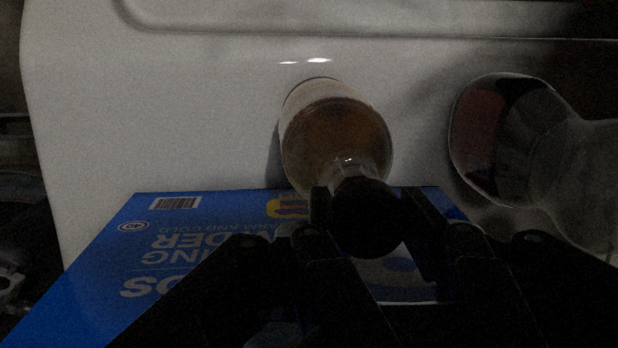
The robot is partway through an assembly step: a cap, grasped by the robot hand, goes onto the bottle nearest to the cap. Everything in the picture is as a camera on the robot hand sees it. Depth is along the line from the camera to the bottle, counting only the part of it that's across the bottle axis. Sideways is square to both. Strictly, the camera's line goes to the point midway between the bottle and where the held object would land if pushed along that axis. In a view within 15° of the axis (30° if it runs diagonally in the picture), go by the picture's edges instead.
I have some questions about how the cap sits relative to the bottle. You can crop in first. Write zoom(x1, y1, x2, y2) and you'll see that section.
zoom(300, 150, 440, 290)
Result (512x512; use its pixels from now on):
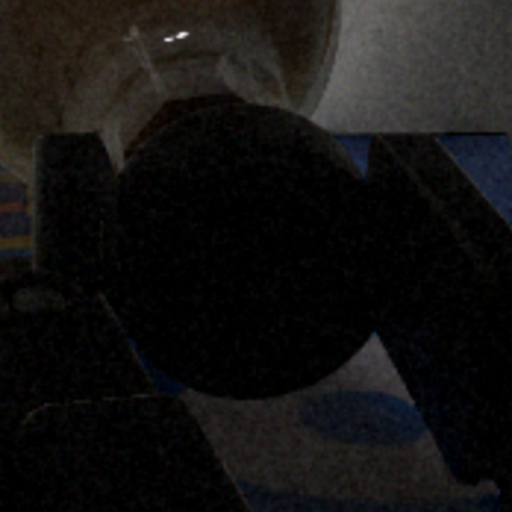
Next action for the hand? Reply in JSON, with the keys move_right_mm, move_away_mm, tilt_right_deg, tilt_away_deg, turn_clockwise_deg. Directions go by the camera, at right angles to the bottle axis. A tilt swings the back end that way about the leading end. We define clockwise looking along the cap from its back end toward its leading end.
{"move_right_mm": -0.3, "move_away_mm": 2.2, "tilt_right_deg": 0, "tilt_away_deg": 2, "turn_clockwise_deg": 0}
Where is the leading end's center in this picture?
(235, 229)
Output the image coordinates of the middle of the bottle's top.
(206, 171)
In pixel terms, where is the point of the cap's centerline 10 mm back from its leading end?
(252, 268)
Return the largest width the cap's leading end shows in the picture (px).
271
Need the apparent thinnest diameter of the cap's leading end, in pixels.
243
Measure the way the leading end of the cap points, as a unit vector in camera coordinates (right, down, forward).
[-0.05, -0.32, 0.95]
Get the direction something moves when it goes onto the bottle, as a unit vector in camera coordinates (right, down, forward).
[-0.06, -0.34, 0.94]
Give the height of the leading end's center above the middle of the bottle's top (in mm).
21.4
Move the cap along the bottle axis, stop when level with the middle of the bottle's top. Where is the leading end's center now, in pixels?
(202, 156)
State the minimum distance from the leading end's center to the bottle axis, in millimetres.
2.2
